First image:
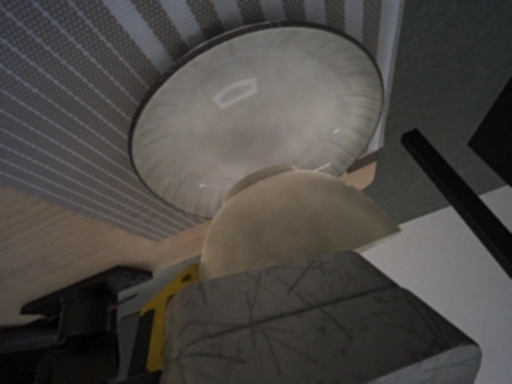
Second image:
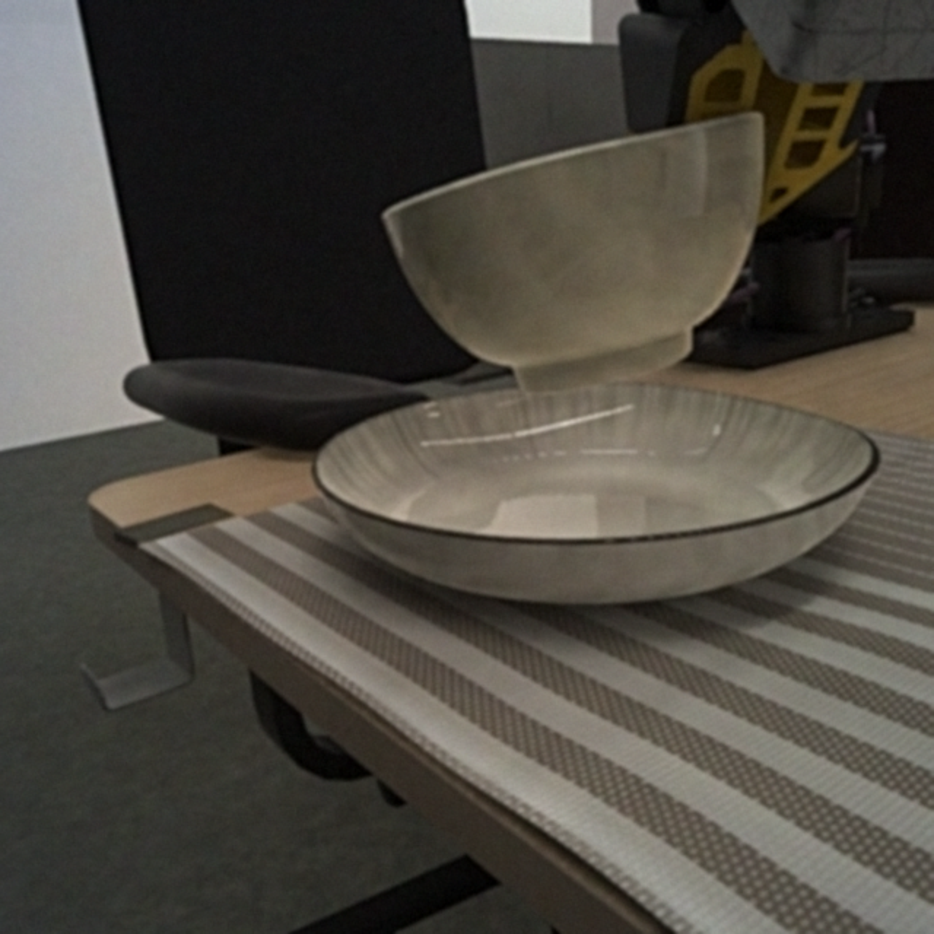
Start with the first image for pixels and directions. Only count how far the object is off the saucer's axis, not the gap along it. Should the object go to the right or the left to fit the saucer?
It should go to the right.
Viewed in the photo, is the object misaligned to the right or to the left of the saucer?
Left
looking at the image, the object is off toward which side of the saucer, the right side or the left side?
the left side
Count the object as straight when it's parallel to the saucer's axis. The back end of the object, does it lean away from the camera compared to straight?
Yes
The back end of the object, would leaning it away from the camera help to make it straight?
No
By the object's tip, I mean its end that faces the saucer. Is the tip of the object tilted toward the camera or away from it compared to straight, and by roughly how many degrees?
Toward the camera, 9°
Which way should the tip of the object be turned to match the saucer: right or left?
Right
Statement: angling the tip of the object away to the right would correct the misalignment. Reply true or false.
true
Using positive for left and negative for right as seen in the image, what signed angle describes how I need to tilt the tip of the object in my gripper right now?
-7°
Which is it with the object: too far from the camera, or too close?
Too far from the camera, 1.2 mm.
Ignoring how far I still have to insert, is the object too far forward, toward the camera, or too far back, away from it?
It's too far back.
